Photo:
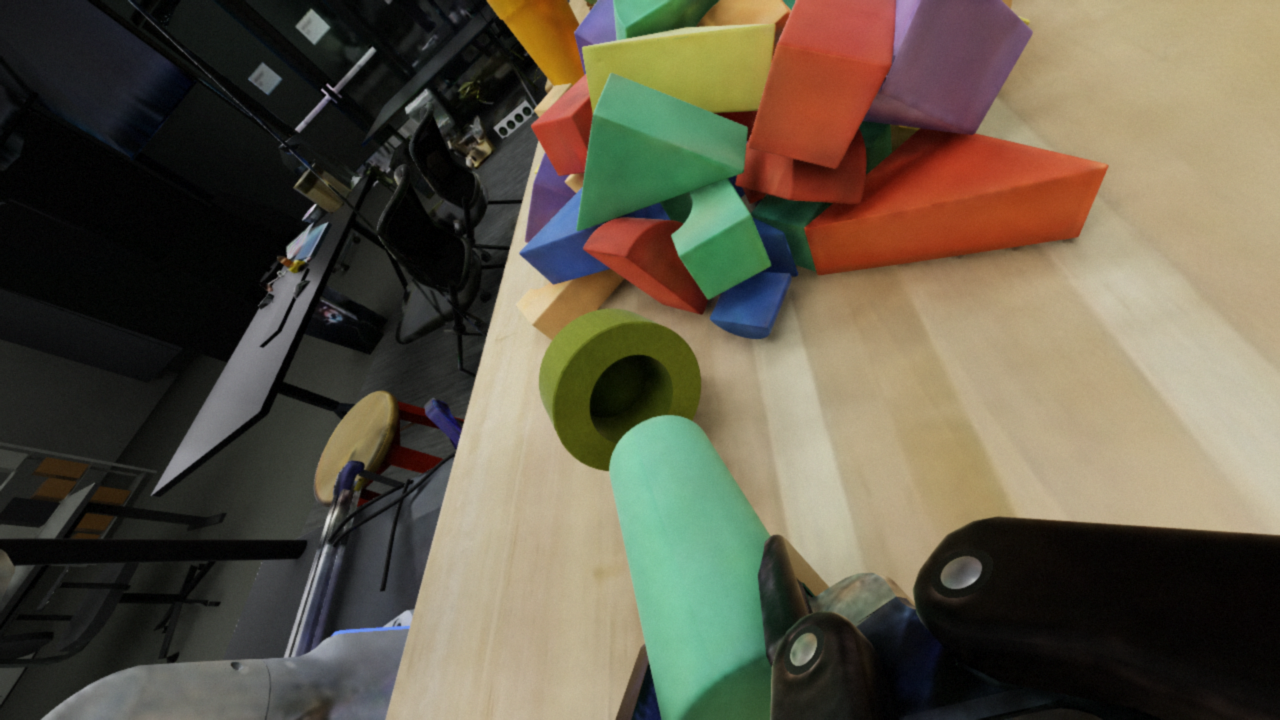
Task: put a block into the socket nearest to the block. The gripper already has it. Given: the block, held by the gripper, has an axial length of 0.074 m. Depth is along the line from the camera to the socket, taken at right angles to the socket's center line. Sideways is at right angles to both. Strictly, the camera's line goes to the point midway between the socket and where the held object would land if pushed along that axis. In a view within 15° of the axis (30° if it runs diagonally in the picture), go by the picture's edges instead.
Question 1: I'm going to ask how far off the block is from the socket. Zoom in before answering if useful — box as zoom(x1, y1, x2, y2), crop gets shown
zoom(450, 170, 1000, 720)
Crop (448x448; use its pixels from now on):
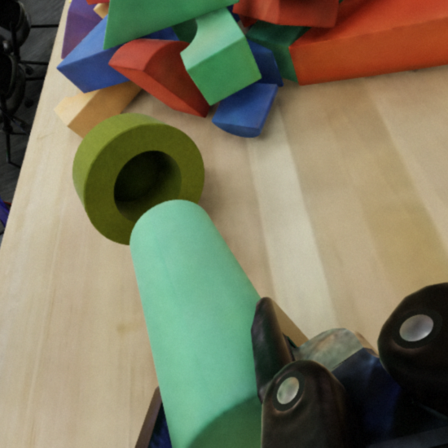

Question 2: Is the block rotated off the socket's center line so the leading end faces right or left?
Right

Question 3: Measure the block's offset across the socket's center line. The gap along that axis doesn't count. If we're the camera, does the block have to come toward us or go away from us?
toward us

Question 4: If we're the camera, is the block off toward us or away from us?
away from us
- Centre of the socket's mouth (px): [149, 187]
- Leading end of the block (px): [171, 237]
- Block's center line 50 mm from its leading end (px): [215, 345]
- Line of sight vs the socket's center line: 32 degrees
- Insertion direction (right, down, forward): [-0.40, -0.28, 0.87]
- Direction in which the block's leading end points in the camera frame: [-0.21, -0.39, 0.90]

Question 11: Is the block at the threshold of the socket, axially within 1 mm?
No
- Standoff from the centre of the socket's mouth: 36.7 mm
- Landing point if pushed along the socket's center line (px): [140, 201]
